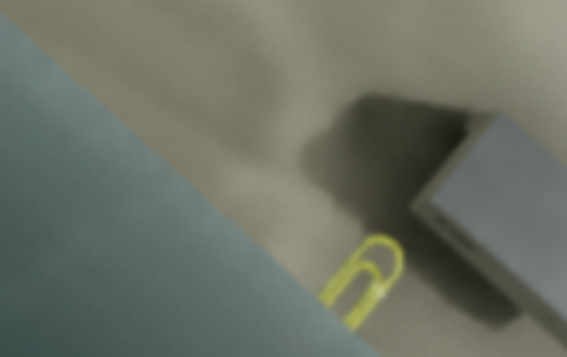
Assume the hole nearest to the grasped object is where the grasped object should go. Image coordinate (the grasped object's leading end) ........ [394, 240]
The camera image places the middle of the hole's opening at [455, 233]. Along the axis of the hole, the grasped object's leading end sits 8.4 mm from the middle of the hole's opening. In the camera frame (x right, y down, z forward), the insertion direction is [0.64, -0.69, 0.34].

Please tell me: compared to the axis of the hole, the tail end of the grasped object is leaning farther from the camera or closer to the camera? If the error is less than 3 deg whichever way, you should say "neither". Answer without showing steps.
Farther

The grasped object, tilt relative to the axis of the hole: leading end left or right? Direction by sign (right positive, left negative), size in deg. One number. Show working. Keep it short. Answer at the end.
Leading end at [394, 240]
10 mm back along its center line: [357, 285]
If it were straight, that would be at [358, 285]
The difference has a component of 0.7 px left
At about 5.81 px/mm, that's 0.7 / 5.81 = 0.1 mm
Its tail end leans asin(0.1 / 10) = 1° that way, so its leading end points right
Answer: 1

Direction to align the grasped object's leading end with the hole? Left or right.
Right

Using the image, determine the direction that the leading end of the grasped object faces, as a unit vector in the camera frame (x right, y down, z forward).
[0.65, -0.72, 0.23]

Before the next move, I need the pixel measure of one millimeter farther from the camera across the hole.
1.2

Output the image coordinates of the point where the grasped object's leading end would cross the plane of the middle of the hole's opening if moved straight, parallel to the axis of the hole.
[423, 204]
